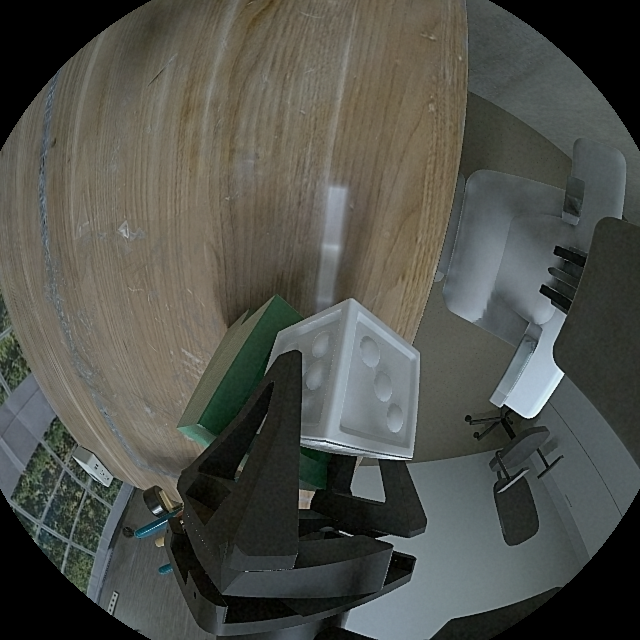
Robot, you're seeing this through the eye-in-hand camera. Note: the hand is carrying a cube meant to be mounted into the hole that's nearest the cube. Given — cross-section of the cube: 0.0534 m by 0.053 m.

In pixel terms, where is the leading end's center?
(304, 396)

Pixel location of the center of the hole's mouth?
(297, 398)

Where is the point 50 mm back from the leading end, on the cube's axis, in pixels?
(380, 387)

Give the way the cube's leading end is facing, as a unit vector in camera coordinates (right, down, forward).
[-0.65, 0.28, 0.71]

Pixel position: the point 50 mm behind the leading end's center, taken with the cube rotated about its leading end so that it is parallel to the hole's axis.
(380, 370)

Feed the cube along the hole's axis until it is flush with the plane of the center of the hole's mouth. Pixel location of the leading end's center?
(296, 398)

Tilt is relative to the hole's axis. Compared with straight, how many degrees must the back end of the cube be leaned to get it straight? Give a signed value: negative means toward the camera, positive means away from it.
+3.6°

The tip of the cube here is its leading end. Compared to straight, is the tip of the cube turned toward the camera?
No

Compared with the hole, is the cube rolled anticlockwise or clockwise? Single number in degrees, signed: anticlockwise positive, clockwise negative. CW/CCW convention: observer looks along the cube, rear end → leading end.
12.7

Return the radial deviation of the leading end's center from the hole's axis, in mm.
0.5 mm
